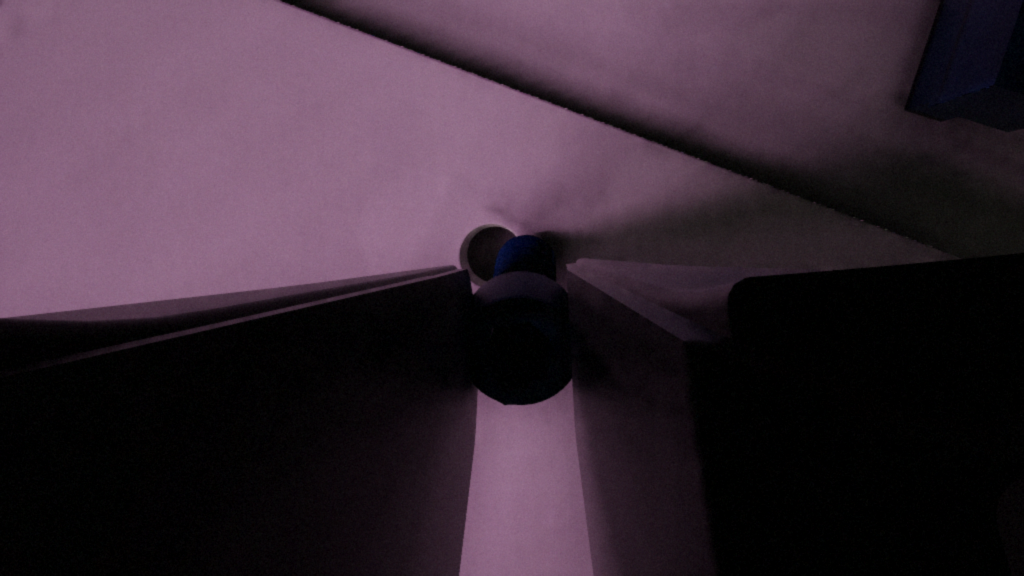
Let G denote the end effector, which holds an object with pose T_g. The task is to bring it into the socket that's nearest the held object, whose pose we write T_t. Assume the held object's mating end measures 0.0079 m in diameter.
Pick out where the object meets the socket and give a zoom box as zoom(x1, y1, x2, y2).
zoom(410, 100, 650, 340)
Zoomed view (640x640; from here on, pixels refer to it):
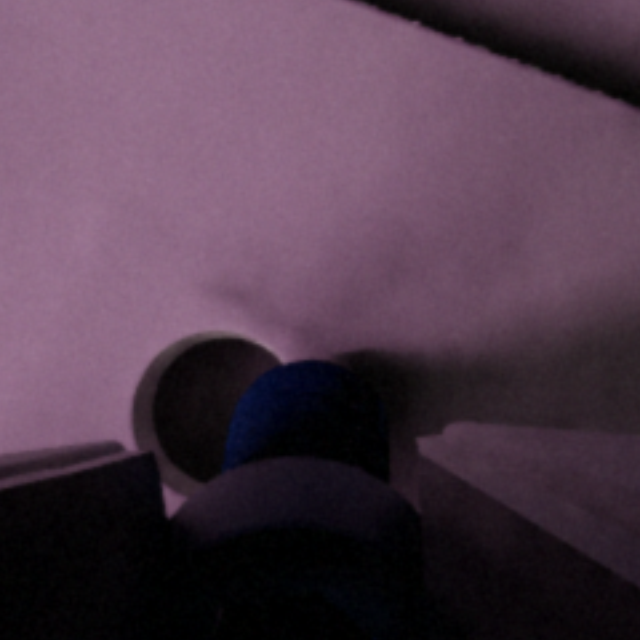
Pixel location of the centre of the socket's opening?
(218, 416)
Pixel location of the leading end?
(309, 431)
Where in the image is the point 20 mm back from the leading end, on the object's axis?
(297, 592)
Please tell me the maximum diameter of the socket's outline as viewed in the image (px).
169 px
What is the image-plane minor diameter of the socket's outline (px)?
165 px
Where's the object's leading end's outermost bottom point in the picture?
(310, 506)
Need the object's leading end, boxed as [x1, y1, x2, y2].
[230, 355, 388, 504]
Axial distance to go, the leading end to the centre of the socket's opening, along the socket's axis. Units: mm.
Unclear when looking along the axis: about 0 to 11 mm. A side view would help.
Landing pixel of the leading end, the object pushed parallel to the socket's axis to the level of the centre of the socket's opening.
(309, 429)
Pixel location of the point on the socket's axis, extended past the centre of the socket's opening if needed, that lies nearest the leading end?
(215, 418)
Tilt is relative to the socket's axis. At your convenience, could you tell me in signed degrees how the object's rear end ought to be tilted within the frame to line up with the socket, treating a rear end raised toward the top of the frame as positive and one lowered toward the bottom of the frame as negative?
+18°
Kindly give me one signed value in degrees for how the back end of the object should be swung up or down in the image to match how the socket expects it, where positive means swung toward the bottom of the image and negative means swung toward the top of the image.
-18°
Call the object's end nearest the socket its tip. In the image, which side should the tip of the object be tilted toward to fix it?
Left
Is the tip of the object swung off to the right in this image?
Yes.
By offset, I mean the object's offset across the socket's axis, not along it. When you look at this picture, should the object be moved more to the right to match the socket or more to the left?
left
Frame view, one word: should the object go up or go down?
up
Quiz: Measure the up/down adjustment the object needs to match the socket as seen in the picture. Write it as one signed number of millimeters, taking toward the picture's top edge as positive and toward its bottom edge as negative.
+0.7 mm
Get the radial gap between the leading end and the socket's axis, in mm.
4.8 mm
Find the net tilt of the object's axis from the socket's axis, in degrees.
18 deg
